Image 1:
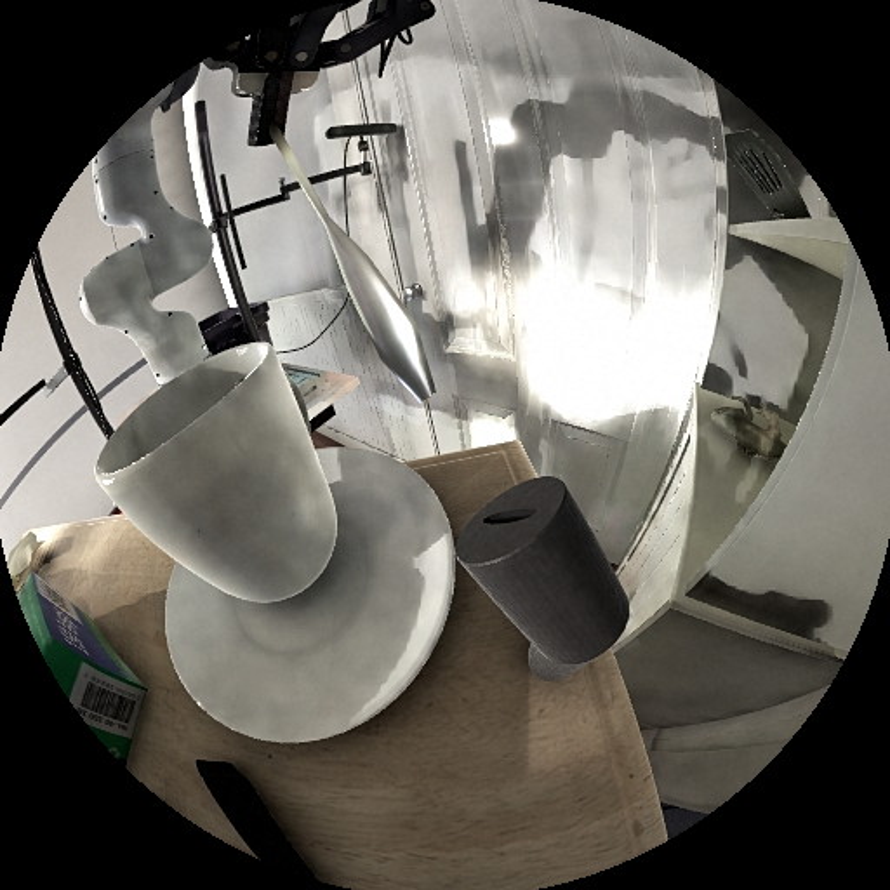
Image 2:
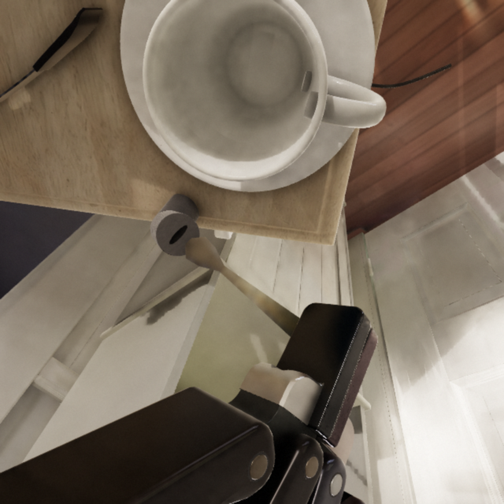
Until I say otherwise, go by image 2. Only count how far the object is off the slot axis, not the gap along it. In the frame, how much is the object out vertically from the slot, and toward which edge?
1.2 mm, toward the bottom edge
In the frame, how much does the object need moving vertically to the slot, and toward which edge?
1.2 mm, toward the top edge
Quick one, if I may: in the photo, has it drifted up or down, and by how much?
Down, 1.2 mm
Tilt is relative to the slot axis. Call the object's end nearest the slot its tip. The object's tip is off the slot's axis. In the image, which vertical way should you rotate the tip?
Down
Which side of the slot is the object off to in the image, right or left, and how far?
Right, 1.2 mm
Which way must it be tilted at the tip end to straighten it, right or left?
right
